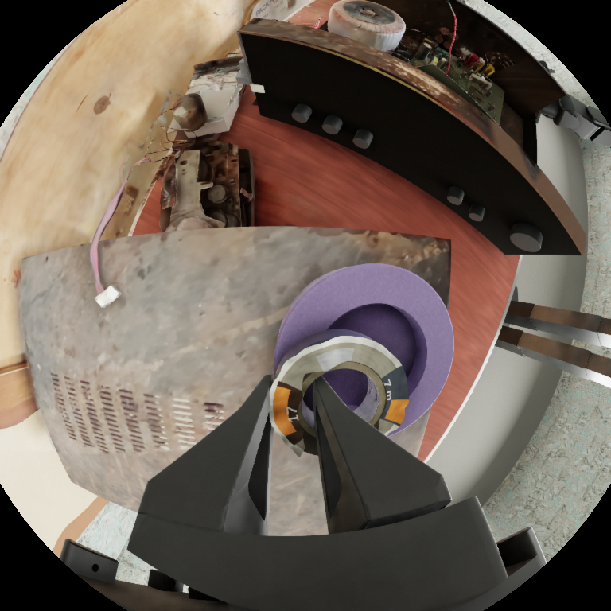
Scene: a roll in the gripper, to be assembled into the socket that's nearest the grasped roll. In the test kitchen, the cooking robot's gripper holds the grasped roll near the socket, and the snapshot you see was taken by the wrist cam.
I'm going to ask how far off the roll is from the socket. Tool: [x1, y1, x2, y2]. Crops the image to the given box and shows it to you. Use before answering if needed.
[170, 200, 520, 550]
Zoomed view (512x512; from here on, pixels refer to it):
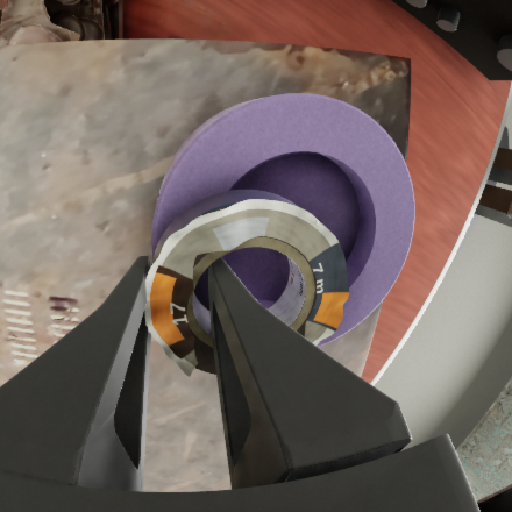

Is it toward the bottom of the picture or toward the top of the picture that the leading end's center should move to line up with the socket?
up

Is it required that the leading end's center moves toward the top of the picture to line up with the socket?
yes

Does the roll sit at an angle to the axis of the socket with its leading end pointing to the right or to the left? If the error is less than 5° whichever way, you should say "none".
none

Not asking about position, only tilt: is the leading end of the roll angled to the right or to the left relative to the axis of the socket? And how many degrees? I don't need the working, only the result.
right, 1°

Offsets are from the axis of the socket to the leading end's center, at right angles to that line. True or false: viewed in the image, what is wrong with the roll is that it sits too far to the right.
False

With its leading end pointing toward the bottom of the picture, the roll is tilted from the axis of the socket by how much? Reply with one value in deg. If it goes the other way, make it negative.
1

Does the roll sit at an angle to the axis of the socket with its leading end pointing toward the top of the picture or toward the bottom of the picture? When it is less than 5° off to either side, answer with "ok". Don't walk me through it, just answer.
ok
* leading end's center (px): [241, 276]
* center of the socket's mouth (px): [298, 241]
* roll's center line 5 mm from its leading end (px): [243, 282]
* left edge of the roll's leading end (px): [151, 277]
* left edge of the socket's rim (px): [209, 245]
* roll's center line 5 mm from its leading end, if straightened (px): [243, 282]
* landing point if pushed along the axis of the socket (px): [239, 272]
